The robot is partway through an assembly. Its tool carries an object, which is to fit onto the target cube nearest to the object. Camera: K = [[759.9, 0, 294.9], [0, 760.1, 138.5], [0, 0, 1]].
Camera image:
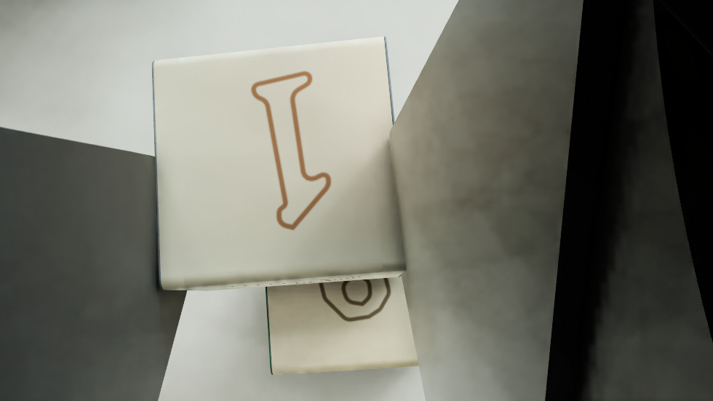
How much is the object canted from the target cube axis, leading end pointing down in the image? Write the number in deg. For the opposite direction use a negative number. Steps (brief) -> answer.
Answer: Leading end at [296, 191]
30 mm back along its center line: [267, 158]
If it were straight, that would be at [267, 156]
The difference has a component of 2.0 px down in the image
At about 7.87 px/mm, that's 2.0 / 7.87 = 0.3 mm
Its tail end leans asin(0.3 / 30) = 1° that way, so its leading end points up in the image
Final answer: -1
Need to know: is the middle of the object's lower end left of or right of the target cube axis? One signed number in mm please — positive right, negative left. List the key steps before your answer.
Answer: Leading end at [296, 191], target cube at [358, 273]
Gap along the axis ≈ 1.2 mm
Pushed straight on, it lands at [297, 192]
Its miss has a component of 60.3 px left
Scale that way ≈ 6.16 px/mm
Offset = 60.3 / 6.16 = 9.8 mm
Final answer: -9.8
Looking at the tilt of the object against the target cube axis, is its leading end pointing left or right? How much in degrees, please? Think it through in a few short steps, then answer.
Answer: Leading end at [296, 191]
30 mm back along its center line: [267, 158]
If it were straight, that would be at [267, 156]
The difference has a component of 0.7 px right
At about 7.92 px/mm, that's 0.7 / 7.92 = 0.1 mm
Its tail end leans asin(0.1 / 30) = 0° that way
Final answer: 0 deg
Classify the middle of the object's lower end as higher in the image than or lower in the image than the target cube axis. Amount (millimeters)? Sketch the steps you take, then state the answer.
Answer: Leading end at [296, 191], target cube at [358, 273]
Gap along the axis ≈ 1.2 mm
Pushed straight on, it lands at [297, 192]
Its miss has a component of 81.2 px up in the image
Scale that way ≈ 6.19 px/mm
Offset = 81.2 / 6.19 = 13.1 mm
Final answer: higher, 13.1 mm
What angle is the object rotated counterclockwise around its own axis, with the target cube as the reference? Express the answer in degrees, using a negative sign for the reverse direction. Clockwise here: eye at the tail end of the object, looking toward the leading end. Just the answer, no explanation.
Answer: 0
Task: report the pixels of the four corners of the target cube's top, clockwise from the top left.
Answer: [258, 188], [444, 172], [466, 364], [268, 376]
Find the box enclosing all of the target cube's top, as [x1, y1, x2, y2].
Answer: [258, 172, 466, 376]
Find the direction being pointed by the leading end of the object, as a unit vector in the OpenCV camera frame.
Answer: [0.12, 0.21, 0.97]
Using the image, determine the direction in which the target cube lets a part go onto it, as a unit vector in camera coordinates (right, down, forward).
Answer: [0.12, 0.21, 0.97]
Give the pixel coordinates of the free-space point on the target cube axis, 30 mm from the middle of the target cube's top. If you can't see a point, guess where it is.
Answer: [347, 262]
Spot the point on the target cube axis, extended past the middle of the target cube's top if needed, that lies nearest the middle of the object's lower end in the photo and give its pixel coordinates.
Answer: [357, 272]
